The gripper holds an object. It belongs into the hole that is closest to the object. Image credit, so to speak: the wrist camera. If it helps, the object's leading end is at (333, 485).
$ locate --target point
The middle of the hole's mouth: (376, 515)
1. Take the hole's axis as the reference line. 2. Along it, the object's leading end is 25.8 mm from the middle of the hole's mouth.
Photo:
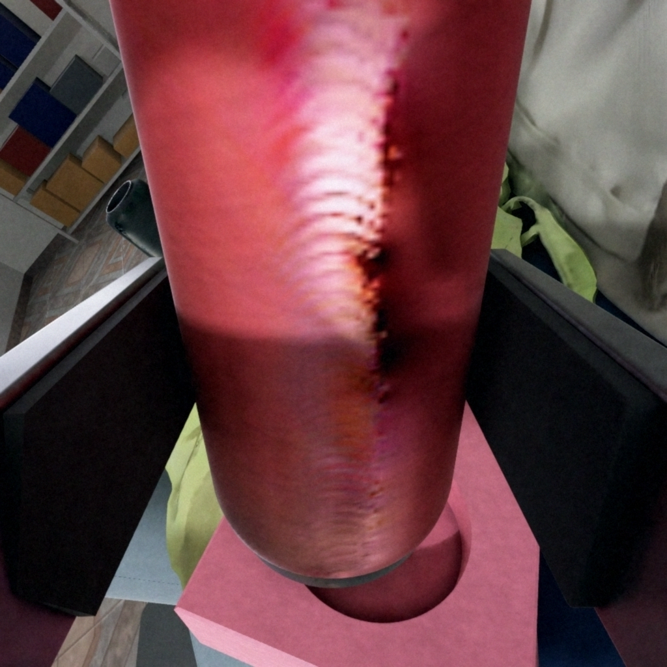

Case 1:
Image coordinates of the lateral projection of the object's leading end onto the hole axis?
(383, 474)
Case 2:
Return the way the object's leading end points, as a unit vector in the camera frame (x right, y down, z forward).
[0.01, 0.77, 0.64]
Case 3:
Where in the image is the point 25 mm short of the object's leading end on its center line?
(332, 424)
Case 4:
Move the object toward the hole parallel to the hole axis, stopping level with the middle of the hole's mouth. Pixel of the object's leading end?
(332, 526)
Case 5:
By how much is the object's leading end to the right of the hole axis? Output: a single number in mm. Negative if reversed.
-12.9
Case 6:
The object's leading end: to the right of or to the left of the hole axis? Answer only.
Left
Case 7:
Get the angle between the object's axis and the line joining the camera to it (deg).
32°
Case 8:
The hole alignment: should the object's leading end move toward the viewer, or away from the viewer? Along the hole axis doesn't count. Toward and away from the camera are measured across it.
Away
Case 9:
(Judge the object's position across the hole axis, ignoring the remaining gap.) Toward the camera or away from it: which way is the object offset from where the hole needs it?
Toward
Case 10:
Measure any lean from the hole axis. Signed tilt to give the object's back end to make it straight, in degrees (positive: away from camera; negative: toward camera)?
-5°
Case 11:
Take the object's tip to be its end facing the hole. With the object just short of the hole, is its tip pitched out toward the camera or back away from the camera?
Out toward the camera
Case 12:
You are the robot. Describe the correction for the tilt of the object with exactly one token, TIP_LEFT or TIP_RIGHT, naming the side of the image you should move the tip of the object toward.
TIP_LEFT
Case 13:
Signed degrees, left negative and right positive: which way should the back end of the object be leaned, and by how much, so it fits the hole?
+2°
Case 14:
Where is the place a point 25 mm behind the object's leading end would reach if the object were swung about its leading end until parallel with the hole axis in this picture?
(334, 432)
